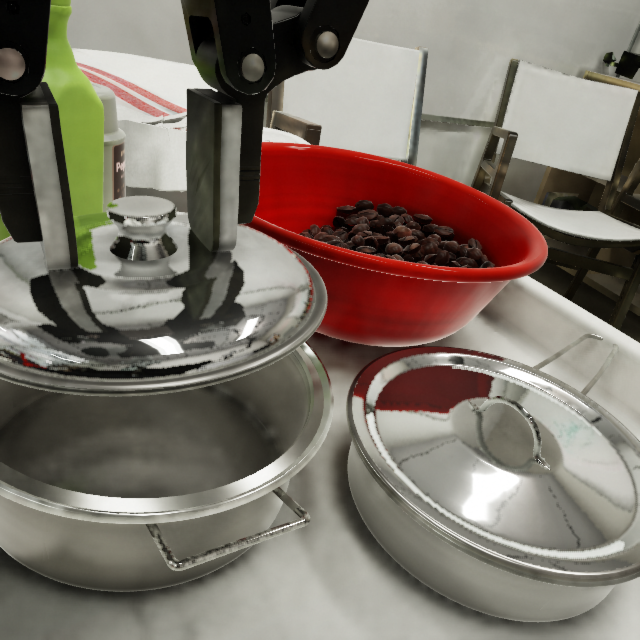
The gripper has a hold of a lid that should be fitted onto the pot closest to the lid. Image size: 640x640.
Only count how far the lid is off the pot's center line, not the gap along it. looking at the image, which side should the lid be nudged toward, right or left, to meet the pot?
right
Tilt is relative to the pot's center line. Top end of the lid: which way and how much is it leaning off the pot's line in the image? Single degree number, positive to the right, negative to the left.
-6°
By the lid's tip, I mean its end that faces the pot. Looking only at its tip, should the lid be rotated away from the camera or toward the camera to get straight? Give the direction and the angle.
Away from the camera, 2°
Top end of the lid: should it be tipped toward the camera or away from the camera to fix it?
toward
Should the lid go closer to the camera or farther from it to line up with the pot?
Closer
